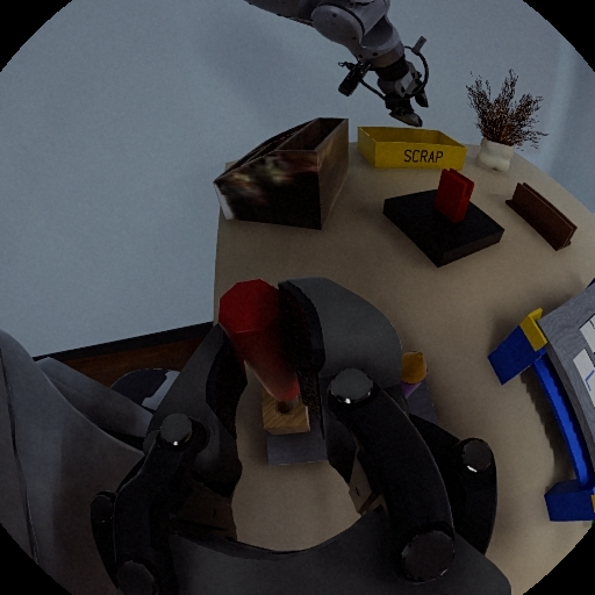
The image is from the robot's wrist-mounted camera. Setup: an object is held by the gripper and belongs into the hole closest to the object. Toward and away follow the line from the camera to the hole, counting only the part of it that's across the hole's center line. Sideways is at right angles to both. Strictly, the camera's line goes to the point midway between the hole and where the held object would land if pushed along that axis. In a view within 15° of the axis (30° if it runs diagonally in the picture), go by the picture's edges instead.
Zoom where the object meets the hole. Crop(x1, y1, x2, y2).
crop(230, 340, 350, 460)
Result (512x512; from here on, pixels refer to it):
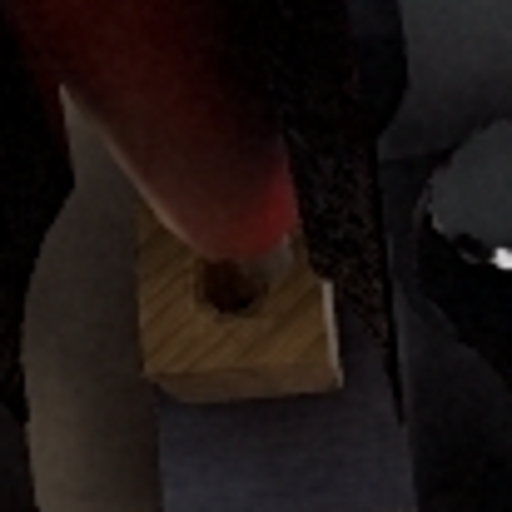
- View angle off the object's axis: 13.6 degrees
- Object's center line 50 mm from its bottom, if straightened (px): [216, 151]
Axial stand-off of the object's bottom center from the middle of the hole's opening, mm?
Can't tell exactly at this size: about 0 to 11 mm. A closer look would settle it.
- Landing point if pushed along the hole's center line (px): [267, 261]
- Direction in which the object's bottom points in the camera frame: [0.08, 0.58, 0.81]
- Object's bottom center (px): [265, 258]
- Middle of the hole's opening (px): [228, 279]
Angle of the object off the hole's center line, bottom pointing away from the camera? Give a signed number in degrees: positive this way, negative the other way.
2.9
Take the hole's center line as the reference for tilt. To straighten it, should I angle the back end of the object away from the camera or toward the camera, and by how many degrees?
Away from the camera, 2.9 degrees
